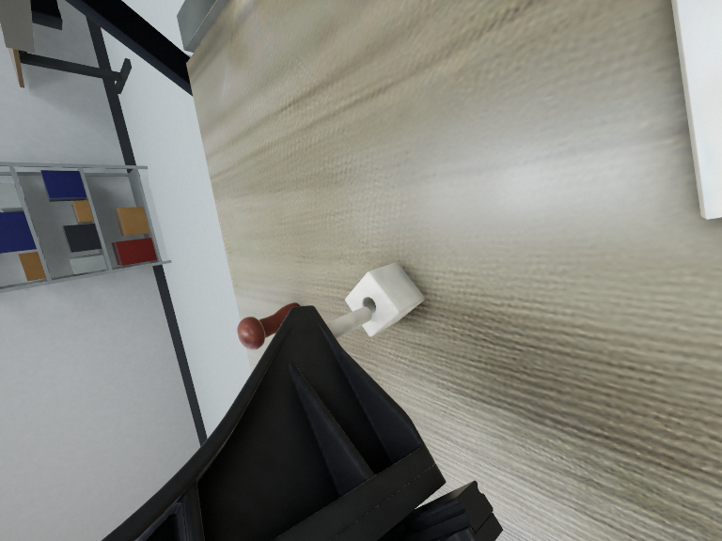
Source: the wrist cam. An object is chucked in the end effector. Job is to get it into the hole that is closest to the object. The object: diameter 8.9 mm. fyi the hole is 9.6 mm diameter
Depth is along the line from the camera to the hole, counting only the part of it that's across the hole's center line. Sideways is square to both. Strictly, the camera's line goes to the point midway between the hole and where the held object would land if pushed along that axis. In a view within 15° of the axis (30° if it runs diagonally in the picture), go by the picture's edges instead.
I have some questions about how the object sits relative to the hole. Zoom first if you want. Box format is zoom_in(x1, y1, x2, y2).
zoom_in(310, 260, 410, 360)
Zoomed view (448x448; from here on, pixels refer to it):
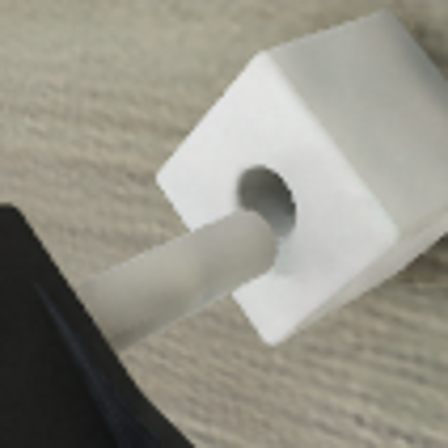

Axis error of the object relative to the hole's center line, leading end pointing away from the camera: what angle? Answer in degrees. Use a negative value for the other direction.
6

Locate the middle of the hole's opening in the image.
(262, 205)

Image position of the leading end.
(250, 242)

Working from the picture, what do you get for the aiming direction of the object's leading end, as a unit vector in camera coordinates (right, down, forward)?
[0.61, -0.18, 0.77]

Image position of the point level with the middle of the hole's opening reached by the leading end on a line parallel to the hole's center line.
(263, 235)

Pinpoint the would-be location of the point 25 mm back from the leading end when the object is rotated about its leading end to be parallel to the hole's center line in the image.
(105, 314)

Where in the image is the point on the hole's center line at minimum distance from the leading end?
(249, 211)
